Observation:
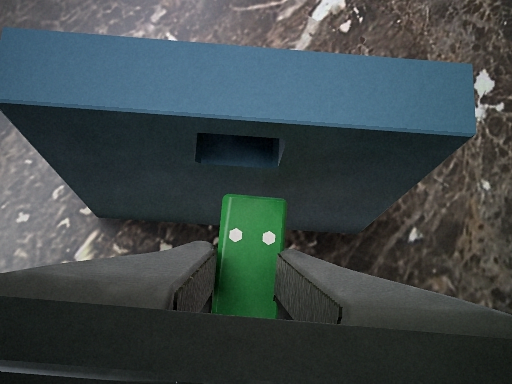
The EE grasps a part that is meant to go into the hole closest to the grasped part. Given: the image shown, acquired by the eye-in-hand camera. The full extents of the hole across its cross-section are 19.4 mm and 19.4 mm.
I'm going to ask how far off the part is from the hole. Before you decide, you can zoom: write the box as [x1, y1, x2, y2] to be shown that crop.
[110, 40, 420, 350]
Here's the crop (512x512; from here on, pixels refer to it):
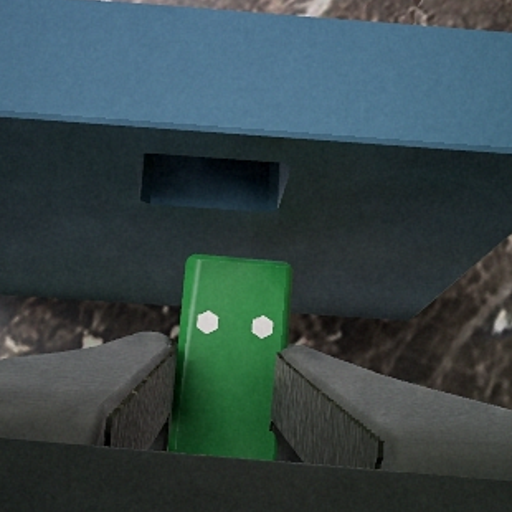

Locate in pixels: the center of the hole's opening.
(211,184)

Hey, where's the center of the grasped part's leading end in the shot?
(238,268)

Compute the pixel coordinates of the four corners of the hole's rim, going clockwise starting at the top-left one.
(134,152), (292,163), (276,212), (140,203)

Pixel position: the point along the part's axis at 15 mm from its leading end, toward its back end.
(229,377)

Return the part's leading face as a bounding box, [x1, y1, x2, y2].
[186, 251, 294, 283]

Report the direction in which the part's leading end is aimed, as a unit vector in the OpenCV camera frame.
[0.08, -0.97, 0.25]

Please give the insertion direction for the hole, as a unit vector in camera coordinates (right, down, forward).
[0.05, -0.96, 0.28]

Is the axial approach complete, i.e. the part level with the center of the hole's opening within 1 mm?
no

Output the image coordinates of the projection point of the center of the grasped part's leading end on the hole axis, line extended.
(206,251)

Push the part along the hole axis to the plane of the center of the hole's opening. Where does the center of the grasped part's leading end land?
(241,204)

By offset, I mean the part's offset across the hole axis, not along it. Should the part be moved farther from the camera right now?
No

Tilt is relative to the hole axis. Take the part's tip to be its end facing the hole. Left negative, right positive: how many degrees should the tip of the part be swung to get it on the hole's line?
-2°

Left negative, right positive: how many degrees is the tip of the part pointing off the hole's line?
2°

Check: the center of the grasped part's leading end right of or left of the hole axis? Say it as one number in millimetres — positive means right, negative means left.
4.3

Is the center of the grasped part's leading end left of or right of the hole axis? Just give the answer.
right

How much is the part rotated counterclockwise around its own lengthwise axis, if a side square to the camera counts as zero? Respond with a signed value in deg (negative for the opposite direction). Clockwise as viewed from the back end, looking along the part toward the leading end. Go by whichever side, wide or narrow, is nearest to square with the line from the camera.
-1

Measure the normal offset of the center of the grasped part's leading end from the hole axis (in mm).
8.6 mm

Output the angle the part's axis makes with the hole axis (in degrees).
2°
